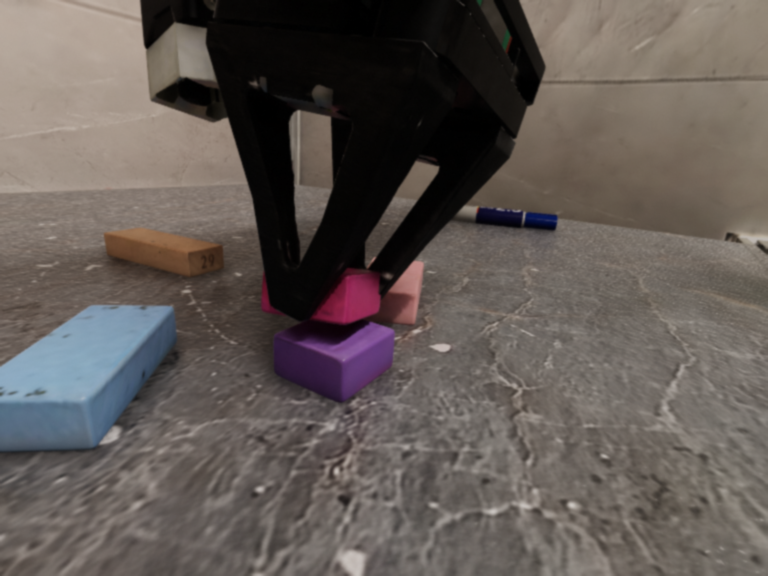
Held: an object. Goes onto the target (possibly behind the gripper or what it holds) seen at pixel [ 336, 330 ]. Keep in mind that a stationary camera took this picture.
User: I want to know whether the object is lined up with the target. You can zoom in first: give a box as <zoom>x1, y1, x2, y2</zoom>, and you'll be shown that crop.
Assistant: <zoom>150, 170, 430, 450</zoom>
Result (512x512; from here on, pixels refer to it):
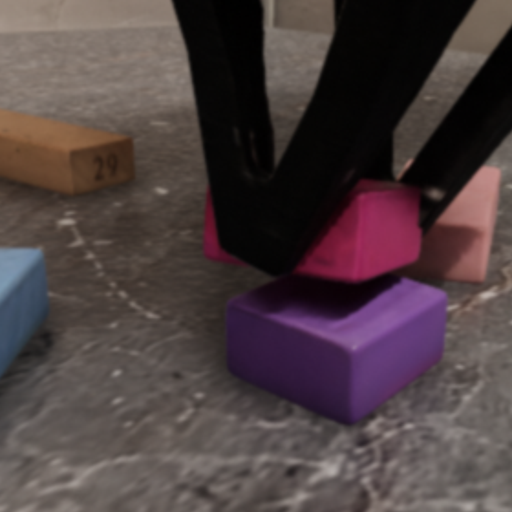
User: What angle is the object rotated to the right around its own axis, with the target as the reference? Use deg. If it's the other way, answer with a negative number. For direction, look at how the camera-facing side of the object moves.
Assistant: 12
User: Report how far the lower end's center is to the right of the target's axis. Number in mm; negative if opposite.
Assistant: -4.5
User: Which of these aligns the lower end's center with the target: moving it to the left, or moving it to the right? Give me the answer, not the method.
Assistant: right
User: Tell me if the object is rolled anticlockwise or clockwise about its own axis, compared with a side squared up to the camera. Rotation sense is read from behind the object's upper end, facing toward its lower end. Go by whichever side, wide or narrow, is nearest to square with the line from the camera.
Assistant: clockwise
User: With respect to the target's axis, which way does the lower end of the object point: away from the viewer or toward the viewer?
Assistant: toward
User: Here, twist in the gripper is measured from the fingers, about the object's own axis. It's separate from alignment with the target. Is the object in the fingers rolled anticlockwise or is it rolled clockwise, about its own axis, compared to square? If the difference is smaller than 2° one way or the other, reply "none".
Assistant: anticlockwise
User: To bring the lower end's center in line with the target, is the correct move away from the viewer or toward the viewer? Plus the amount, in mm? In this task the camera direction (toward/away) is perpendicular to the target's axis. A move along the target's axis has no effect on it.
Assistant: toward, 4.1 mm
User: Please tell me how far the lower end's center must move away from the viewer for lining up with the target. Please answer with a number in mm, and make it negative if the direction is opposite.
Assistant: -4.1
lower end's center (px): (317, 261)
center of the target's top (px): (340, 294)
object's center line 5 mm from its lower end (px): (319, 234)
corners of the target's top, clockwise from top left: (222, 298), (330, 252), (451, 290), (354, 349)
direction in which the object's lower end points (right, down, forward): [-0.09, 0.99, 0.11]
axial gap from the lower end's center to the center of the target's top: 4.8 mm
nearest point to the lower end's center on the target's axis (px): (341, 270)
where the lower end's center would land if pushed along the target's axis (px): (316, 284)
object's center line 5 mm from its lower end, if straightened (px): (317, 236)
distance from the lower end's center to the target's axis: 6.1 mm
